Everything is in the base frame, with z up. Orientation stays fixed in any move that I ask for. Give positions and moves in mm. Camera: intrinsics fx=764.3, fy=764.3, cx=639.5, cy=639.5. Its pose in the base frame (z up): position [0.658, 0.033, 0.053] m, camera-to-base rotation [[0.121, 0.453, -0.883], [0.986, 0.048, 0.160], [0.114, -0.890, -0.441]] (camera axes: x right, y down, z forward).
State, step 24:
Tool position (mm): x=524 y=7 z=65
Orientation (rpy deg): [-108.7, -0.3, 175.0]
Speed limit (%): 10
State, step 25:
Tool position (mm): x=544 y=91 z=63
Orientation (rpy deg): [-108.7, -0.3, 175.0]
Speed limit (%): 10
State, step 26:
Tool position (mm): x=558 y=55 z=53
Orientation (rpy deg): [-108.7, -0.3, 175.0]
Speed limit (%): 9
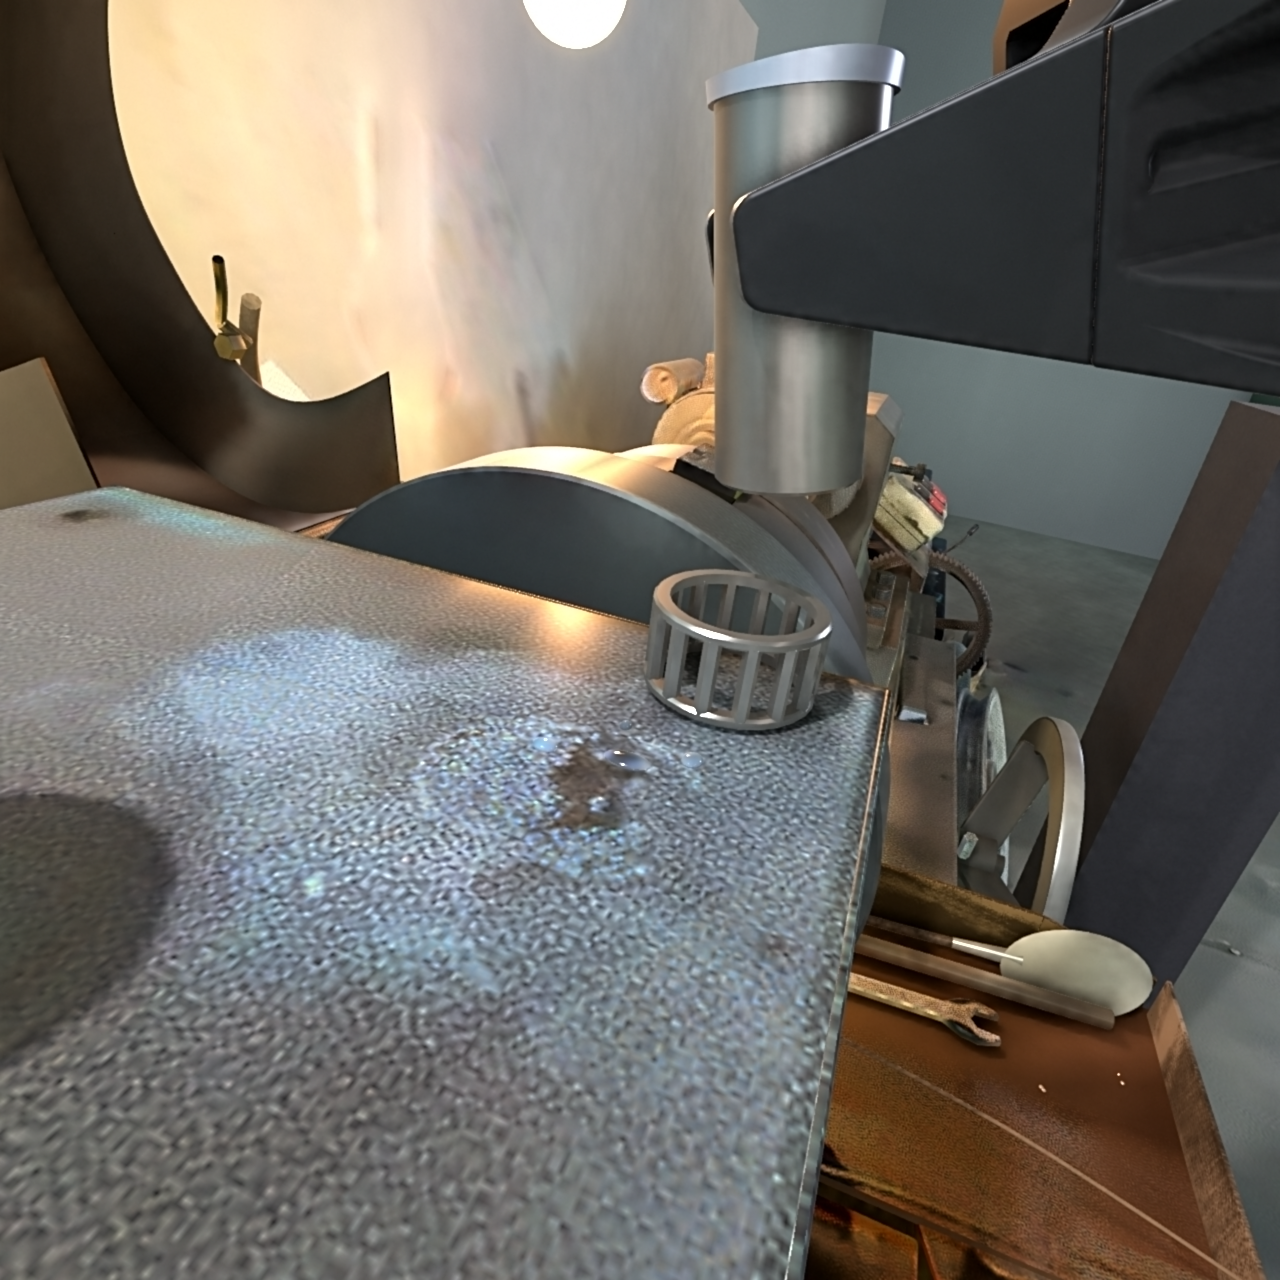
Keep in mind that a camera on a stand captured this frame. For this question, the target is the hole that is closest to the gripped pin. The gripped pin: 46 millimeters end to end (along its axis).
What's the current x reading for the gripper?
558 mm

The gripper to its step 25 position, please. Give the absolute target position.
x=544 y=91 z=63
